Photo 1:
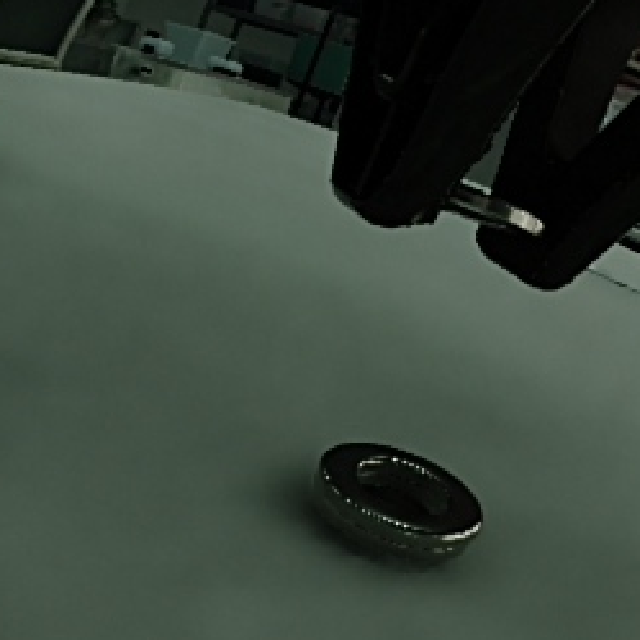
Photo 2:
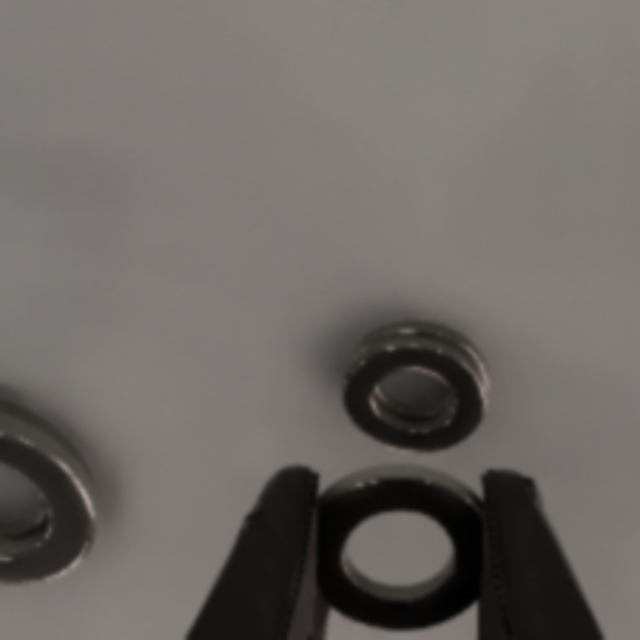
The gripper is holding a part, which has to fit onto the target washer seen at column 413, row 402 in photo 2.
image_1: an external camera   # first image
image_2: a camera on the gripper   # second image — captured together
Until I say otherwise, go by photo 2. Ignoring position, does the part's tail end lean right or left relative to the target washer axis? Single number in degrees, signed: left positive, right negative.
-4
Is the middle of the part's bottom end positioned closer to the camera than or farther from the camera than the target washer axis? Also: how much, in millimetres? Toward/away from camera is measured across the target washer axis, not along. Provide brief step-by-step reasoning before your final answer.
Photo 2: leading end at (399, 542), target washer at (413, 402)
Photo 1: leading end at (458, 209), target washer at (404, 484)
Let g be the gap along the axis, d the offset away from photo 2's camera, and s the offset to the right in photo 2
s ≈ -0.1 mm
In photo 2 it looks 13.4 mm out along the axis: 0.71 g + 0.7 d = 13.4
In photo 1 it looks 30.7 mm out along the axis: 0.9 g - 0.36 d + 0.24 s = 30.7
Solving: g = 29.7 mm, d = -11.0 mm
Answer: Closer, 11.0 mm
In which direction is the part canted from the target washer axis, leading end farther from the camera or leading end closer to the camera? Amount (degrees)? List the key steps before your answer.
If it were straight, the part would be seen about 53° from end-on
It's seen about 45° from end-on
Its tail end leans 53 - 45 = 8° closer to the camera, so its leading end points farther from the camera
Answer: Farther, 8 degrees
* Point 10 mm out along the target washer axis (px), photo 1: (435, 406)
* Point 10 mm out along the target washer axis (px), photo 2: (407, 462)
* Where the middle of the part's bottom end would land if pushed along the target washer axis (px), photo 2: (418, 339)
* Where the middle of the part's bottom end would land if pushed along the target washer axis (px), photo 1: (370, 436)
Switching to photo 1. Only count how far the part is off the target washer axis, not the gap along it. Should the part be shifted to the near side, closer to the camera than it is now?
Yes
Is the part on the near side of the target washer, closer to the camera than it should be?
No
